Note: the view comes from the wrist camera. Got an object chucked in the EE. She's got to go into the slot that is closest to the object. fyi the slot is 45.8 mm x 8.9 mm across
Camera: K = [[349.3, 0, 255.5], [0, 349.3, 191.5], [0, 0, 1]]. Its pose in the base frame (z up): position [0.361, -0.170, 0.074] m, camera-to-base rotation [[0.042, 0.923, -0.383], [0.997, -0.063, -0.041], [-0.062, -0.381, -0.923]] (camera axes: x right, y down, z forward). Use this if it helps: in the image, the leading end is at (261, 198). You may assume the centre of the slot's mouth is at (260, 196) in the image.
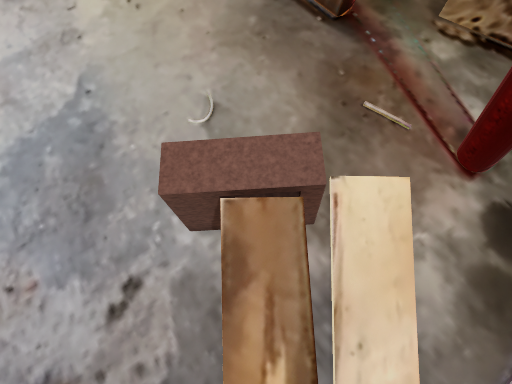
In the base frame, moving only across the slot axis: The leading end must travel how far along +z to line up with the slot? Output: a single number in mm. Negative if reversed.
-6.4
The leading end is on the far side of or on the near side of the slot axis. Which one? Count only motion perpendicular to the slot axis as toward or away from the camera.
Near side
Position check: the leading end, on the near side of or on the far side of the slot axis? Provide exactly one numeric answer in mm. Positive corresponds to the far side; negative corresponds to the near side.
-6.5
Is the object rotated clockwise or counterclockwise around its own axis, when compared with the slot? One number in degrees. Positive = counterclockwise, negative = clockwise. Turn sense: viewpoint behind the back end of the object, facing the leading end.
-3
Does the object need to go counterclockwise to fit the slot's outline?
Yes
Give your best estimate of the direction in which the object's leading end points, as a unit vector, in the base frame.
[-1.00, 0.01, 0.00]
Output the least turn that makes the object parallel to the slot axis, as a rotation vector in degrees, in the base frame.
[0, 0, 0]
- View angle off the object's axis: 69°
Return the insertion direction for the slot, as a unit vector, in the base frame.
[-1.00, 0.00, 0.00]
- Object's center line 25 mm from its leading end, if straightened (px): (264, 243)
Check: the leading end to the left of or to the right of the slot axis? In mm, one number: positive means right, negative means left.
0.8
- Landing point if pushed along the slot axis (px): (261, 192)
